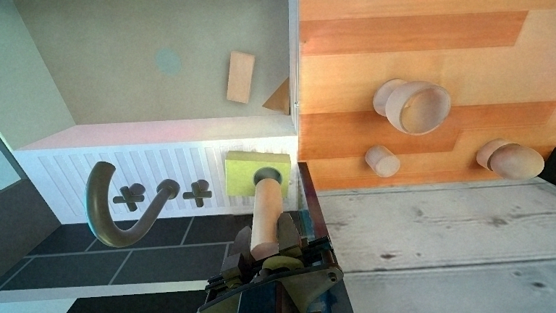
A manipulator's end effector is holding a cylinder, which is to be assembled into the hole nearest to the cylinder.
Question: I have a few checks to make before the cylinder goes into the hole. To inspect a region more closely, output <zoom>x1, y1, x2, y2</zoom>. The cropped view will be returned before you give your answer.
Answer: <zoom>210, 150, 340, 280</zoom>
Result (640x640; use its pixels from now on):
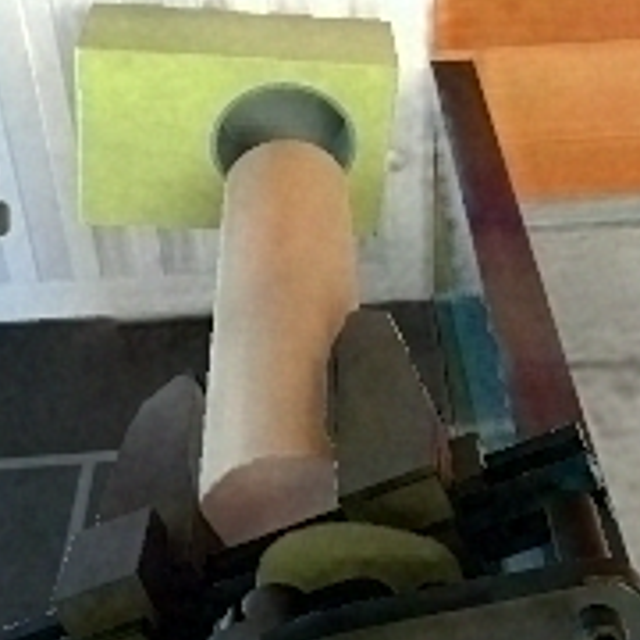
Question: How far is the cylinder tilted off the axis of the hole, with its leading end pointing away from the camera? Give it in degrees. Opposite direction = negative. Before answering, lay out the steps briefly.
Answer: If it were straight, the cylinder would be seen about 36° from end-on
It's seen about 35° from end-on
Its rear end leans 36 - 35 = 1° toward the camera, so its leading end points away from the camera
So: 1
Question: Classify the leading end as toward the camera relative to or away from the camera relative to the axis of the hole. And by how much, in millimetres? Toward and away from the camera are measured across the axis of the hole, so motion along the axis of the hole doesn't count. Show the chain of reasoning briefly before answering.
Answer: Leading end at (286, 192), hole at (283, 146)
Gap along the axis ≈ 9.6 mm
Pushed straight in, it lands at (286, 168)
Its miss has a component of 22.5 px away from the camera
Scale that way ≈ 3.42 px/mm
Offset = 22.5 / 3.42 = 6.6 mm
So: Away, 6.6 mm
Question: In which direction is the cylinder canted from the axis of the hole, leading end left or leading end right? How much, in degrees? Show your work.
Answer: Leading end at (286, 192)
50 mm back along its center line: (287, 343)
If it were straight, that would be at (286, 346)
The difference has a component of 0.8 px right
At about 5.14 px/mm, that's 0.8 / 5.14 = 0.2 mm
Its rear end leans asin(0.2 / 50) = 0° that way
So: 0°
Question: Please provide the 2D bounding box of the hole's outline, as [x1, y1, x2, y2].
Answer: [216, 87, 350, 201]
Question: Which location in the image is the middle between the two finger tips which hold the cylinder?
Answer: (296, 387)
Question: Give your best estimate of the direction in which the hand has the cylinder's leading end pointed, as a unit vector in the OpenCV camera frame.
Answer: [-0.05, -0.45, 0.89]
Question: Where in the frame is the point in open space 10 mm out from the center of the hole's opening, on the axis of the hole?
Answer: (283, 170)
